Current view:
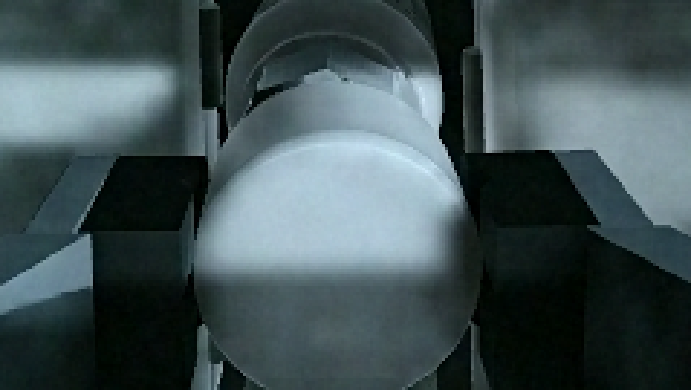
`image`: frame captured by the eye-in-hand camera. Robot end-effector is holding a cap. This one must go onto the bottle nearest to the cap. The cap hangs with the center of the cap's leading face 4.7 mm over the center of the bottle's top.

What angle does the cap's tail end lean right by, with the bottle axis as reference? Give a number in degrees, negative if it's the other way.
6

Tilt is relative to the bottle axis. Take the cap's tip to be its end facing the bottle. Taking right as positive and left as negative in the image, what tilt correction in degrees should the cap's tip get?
6°

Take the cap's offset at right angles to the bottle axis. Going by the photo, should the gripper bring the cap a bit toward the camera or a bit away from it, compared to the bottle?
A bit toward the camera, 1.7 mm.
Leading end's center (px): (332, 199)
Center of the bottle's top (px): (321, 163)
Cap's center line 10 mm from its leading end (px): (336, 250)
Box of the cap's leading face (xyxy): [209, 80, 455, 313]
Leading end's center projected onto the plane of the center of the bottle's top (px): (335, 178)
